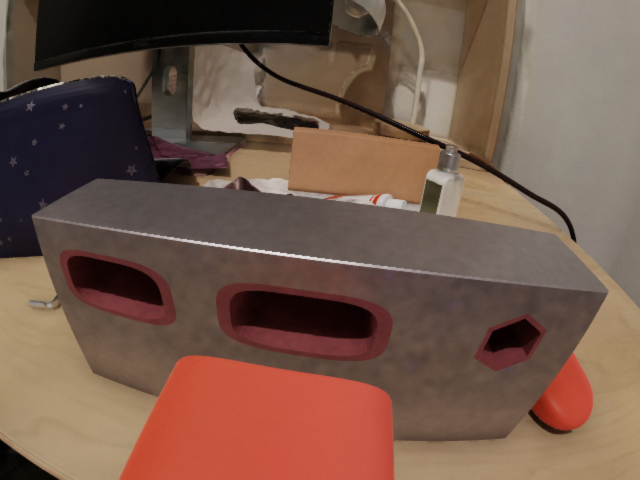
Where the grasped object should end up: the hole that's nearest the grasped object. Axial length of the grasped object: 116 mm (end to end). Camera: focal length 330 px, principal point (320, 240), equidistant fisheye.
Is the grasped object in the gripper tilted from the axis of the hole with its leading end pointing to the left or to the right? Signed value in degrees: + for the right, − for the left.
0
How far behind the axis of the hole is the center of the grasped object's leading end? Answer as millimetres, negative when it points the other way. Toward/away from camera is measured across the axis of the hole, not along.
-9.8
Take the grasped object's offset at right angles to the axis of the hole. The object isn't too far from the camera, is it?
No, it isn't.
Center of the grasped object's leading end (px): (279, 400)
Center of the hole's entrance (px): (301, 325)
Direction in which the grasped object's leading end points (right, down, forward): [0.10, -0.47, 0.87]
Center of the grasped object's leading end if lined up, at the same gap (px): (278, 425)
